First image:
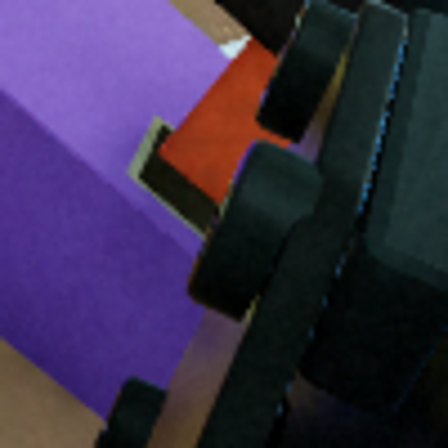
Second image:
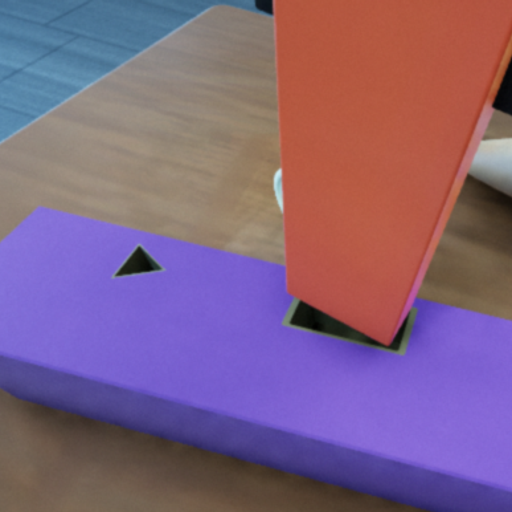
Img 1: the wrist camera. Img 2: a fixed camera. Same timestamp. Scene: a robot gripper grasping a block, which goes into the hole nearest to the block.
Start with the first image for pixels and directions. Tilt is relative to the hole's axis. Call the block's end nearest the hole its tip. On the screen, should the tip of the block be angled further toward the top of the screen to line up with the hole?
Yes
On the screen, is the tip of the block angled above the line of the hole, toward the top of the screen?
No
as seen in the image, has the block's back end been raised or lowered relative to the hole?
it's been raised.
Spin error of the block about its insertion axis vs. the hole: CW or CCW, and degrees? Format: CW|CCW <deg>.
CW 11
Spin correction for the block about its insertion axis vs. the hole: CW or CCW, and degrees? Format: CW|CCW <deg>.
CCW 11
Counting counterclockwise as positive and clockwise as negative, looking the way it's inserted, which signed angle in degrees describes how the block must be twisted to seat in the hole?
11°
